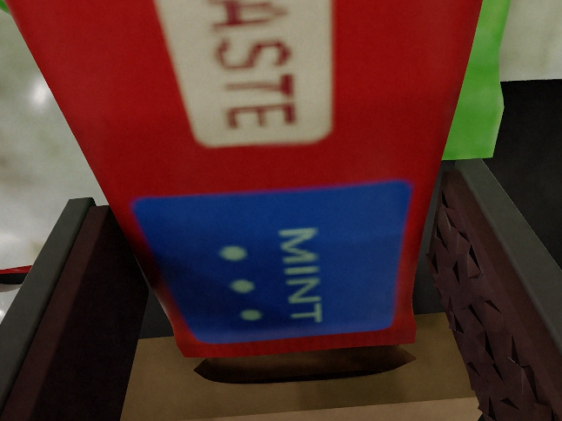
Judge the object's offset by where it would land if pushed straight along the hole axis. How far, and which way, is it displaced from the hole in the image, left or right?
1 mm left

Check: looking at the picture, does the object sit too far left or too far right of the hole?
Too far left

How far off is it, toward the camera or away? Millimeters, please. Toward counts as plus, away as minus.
+2 mm

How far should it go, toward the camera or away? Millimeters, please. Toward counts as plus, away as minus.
-2 mm
